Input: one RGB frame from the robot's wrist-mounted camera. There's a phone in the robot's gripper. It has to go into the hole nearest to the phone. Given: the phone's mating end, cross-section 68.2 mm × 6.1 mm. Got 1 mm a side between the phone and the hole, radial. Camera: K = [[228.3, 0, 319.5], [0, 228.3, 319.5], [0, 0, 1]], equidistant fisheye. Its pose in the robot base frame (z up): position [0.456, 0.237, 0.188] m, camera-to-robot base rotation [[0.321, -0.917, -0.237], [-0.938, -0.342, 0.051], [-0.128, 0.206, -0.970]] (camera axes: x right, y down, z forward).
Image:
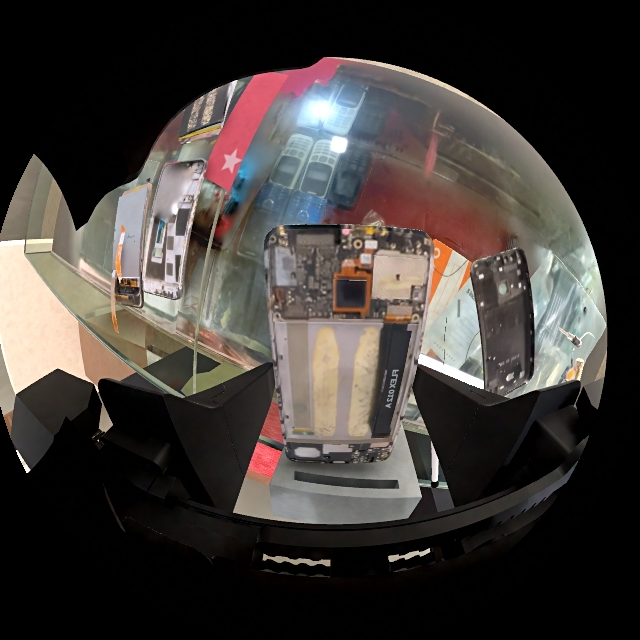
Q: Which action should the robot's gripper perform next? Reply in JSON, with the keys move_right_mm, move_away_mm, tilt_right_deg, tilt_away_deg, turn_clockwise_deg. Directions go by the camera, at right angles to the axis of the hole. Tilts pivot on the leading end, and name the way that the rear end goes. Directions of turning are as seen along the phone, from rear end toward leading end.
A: {"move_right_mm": 8.9, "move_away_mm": -11.5, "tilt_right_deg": 2, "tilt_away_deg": 9, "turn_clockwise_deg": 5}

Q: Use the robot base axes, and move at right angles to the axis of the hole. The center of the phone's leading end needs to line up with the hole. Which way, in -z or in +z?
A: +z

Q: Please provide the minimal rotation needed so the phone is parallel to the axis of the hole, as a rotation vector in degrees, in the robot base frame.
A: [-2, 8, -3]

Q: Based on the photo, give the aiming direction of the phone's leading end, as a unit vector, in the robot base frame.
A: [-0.94, -0.30, -0.15]

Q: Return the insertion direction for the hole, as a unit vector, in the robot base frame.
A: [-0.97, -0.25, 0.00]

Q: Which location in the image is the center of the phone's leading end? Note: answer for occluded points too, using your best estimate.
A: [337, 460]

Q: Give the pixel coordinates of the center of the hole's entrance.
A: [346, 482]

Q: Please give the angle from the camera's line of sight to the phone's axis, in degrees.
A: 34.4

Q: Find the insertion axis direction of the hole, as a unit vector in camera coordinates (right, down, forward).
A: [-0.08, 0.97, 0.22]

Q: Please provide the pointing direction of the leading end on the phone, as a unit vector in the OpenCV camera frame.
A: [0.00, 0.94, 0.35]

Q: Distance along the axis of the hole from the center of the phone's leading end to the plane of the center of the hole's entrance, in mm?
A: 8.3 mm

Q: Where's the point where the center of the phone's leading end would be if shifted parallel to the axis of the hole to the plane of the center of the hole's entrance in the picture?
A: [336, 467]

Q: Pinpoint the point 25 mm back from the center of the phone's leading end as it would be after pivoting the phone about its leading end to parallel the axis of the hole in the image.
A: [342, 433]

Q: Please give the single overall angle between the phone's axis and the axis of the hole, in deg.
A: 9.1
